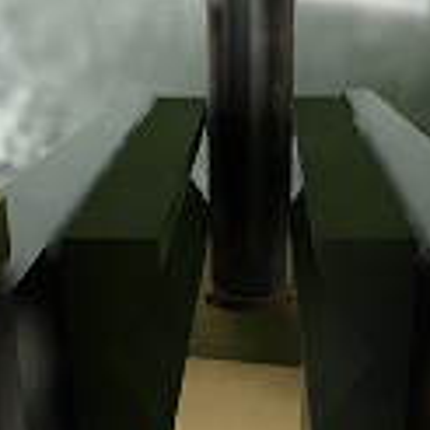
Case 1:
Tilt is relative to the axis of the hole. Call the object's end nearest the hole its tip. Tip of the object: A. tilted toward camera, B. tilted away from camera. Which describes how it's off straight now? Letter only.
B
